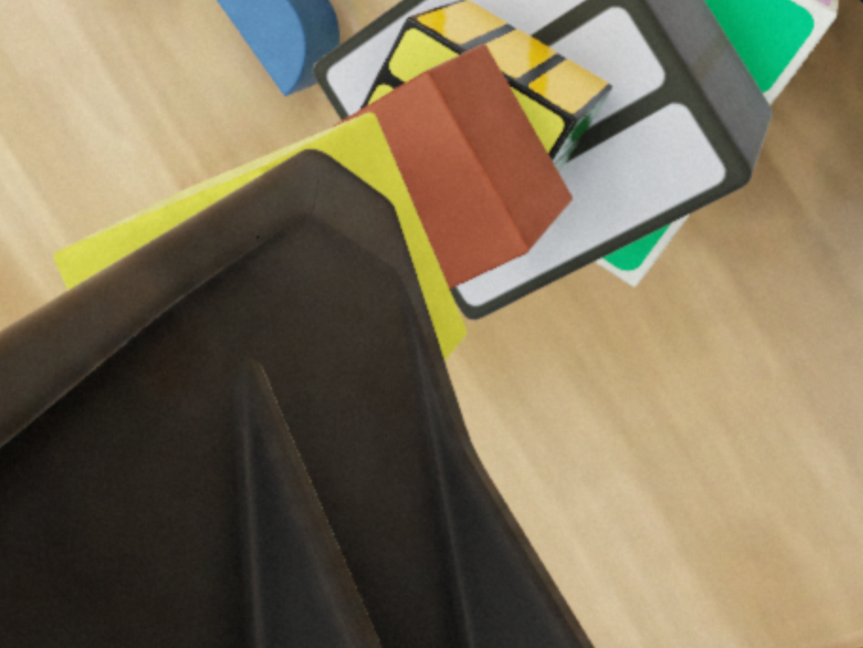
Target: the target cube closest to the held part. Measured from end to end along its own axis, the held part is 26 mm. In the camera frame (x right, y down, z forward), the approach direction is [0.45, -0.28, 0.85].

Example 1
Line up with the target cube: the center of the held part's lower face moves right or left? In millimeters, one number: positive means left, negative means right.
0.1

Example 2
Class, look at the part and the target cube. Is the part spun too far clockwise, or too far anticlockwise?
clockwise

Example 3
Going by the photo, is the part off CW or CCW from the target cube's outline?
It's off 7° CW.

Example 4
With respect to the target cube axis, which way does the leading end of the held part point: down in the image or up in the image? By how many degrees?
0°

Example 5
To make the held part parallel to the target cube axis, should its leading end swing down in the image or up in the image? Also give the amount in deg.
0°
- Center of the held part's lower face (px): [322, 257]
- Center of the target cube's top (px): [393, 206]
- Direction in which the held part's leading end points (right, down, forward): [0.44, -0.28, 0.85]
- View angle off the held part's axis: 31°

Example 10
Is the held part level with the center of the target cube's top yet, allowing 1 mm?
No
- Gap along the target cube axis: 22.4 mm
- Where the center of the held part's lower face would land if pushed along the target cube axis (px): [394, 204]
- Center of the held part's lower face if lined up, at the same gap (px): [321, 259]
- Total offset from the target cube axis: 0.3 mm
